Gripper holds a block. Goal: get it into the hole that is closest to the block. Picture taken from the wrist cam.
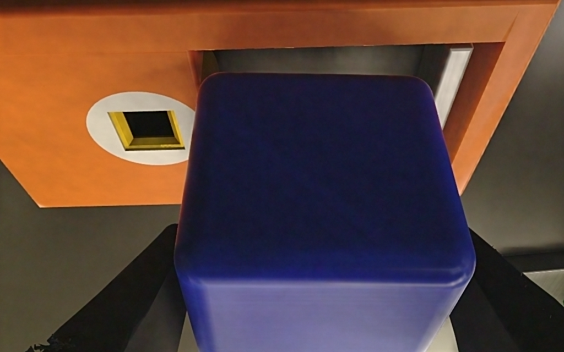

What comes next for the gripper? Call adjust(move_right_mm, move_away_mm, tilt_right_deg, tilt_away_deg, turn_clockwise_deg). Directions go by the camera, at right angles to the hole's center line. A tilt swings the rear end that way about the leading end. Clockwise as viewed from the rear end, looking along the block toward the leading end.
adjust(5.8, 2.5, 0, 6, -3)
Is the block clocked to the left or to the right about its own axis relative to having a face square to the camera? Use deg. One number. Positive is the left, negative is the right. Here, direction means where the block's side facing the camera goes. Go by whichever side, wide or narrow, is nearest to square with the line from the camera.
-5
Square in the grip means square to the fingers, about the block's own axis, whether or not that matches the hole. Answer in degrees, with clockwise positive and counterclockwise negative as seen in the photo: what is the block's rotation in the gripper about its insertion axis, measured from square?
+3°
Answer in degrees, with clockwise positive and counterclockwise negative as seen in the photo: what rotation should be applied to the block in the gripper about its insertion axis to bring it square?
-3°
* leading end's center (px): (309, 141)
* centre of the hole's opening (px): (337, 126)
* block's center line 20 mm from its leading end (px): (313, 222)
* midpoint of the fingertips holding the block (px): (311, 230)
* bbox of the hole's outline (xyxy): [188, 43, 503, 186]
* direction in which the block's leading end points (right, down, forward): [0.00, -0.78, 0.63]
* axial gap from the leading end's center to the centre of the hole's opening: 5 mm
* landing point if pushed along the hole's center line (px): (308, 121)
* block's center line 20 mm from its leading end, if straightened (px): (314, 228)
